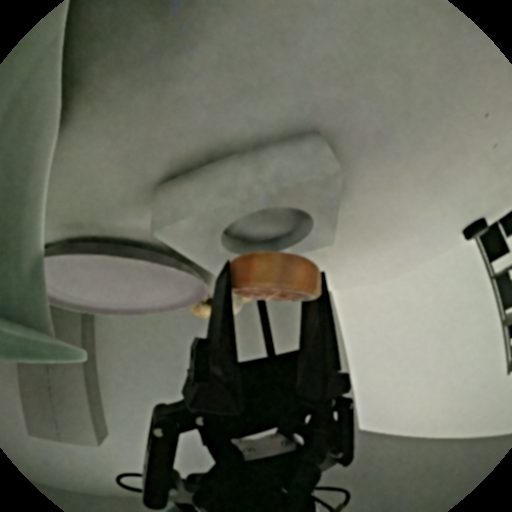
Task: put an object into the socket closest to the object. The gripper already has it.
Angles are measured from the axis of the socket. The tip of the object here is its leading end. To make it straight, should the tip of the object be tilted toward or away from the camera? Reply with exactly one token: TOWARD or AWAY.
AWAY
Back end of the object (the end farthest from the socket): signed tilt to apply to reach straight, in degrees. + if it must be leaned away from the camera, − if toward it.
-3.2°
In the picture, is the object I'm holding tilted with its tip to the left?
No
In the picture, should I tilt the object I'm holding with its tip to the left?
Yes
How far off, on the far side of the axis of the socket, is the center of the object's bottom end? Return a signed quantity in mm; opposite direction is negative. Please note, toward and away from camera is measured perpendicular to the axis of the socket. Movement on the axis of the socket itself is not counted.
1
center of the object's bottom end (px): (274, 262)
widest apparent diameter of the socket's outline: 95 px
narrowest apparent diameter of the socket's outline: 45 px
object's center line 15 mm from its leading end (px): (272, 287)
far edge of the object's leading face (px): (277, 272)
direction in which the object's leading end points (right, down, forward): [0.08, -0.95, 0.30]
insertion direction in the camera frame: [-0.18, -0.91, 0.39]
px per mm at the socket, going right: 1.6
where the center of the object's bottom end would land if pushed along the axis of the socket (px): (268, 235)
